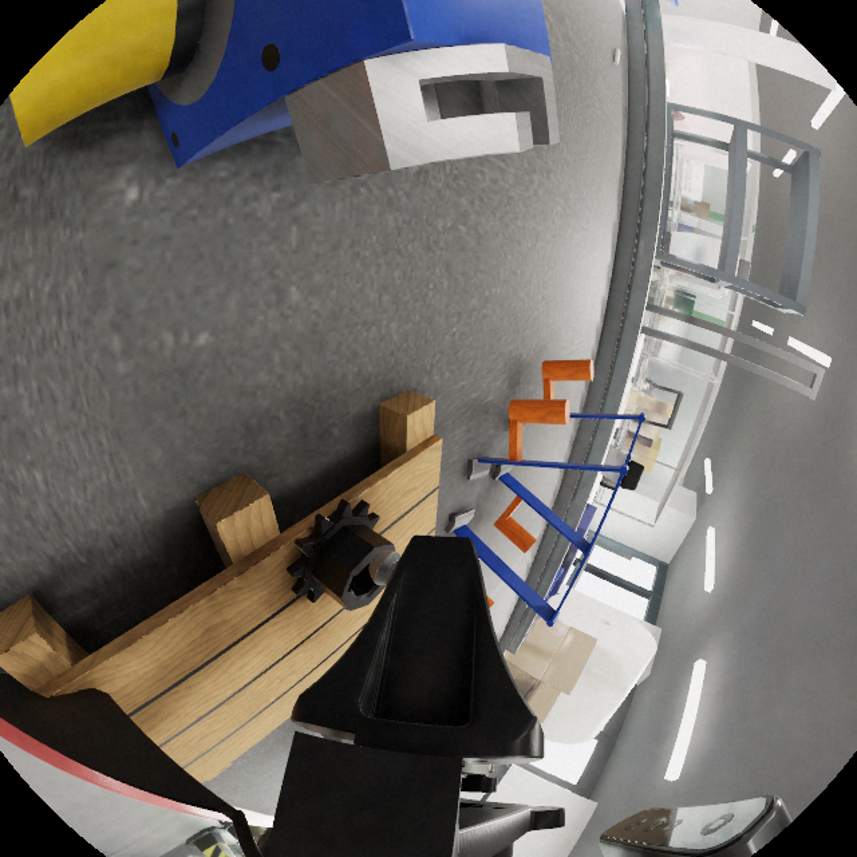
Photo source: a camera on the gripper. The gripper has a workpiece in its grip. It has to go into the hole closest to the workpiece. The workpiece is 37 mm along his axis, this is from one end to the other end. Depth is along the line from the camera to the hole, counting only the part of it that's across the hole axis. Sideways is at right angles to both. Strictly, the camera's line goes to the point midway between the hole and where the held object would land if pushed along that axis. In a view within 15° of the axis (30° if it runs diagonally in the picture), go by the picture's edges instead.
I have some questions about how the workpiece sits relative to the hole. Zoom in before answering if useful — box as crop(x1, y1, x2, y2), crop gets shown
crop(280, 460, 440, 620)
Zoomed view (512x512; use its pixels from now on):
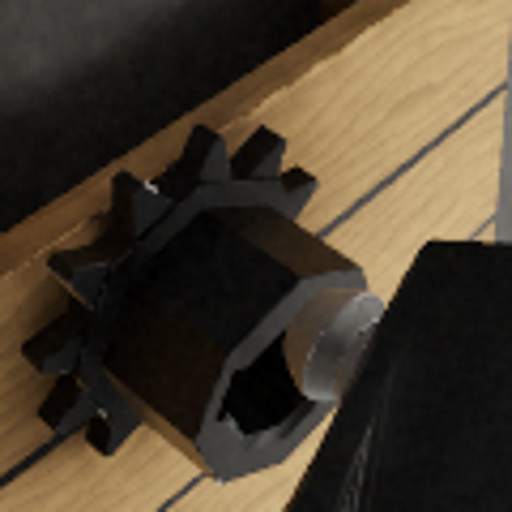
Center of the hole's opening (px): [284, 380]
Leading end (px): [310, 325]
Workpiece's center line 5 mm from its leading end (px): [340, 344]
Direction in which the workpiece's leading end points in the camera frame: [-0.81, -0.32, 0.50]
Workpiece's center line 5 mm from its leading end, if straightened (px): [339, 345]
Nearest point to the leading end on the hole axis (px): [316, 404]
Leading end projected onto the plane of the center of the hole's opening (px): [276, 300]
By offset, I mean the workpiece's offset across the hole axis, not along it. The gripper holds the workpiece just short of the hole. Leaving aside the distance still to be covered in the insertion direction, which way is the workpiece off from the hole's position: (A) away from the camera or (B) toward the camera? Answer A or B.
B
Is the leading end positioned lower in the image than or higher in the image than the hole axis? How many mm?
8.4 mm higher
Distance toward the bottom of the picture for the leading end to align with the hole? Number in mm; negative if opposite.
+8.4
